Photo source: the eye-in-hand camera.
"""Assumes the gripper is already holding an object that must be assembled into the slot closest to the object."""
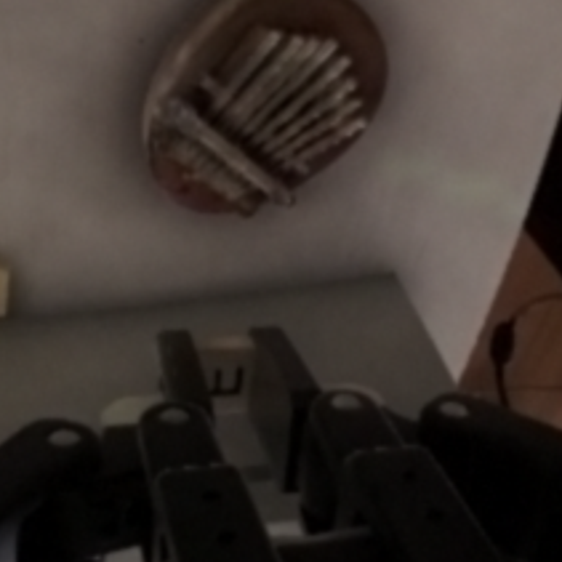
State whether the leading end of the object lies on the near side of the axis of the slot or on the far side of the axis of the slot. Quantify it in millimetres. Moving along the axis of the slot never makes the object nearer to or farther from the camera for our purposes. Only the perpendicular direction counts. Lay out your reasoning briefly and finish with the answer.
Leading end at [212, 409], slot at [257, 473]
Gap along the axis ≈ 24.5 mm
Pushed straight in, it lands at [213, 472]
Its miss has a component of 0.3 px to the far side
Scale that way ≈ 3.06 px/mm
Offset = 0.3 / 3.06 = 0.1 mm
Final answer: far side, 0.1 mm
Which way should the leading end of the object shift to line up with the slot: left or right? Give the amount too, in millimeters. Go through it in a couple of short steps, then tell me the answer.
Leading end at [212, 409], slot at [257, 473]
Gap along the axis ≈ 24.5 mm
Pushed straight in, it lands at [213, 472]
Its miss has a component of 44.3 px left
Scale that way ≈ 3.91 px/mm
Offset = 44.3 / 3.91 = 11.3 mm
Final answer: right, 11.3 mm
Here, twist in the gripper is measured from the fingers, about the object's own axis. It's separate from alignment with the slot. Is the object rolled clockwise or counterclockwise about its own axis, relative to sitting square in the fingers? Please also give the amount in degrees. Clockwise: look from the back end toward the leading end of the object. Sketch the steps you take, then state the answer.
Across its leading end, its midline runs from [171, 411] to [252, 406]
Square in the fingers, that would run from [171, 411] to [252, 406]
So it's rolled about 0°
Final answer: 0°
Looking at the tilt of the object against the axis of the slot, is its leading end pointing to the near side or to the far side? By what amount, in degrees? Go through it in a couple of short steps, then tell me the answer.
If it were straight, the object would be seen about 42° from end-on
It's seen about 49° from end-on
Its back end leans 49 - 42 = 7° to the far side, so its leading end points to the near side
Final answer: near side, 7°
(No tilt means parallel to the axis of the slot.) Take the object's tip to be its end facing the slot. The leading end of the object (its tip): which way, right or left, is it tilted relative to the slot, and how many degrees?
Left, 5°
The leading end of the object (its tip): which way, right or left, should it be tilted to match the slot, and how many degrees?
Right, 5°
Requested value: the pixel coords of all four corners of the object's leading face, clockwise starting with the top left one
[170, 404], [250, 400], [254, 413], [172, 418]
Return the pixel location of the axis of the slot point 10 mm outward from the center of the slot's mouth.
[258, 448]
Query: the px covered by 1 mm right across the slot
3.9
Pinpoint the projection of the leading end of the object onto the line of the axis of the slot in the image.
[261, 409]
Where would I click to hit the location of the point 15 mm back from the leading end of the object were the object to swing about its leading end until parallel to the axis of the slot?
[211, 363]
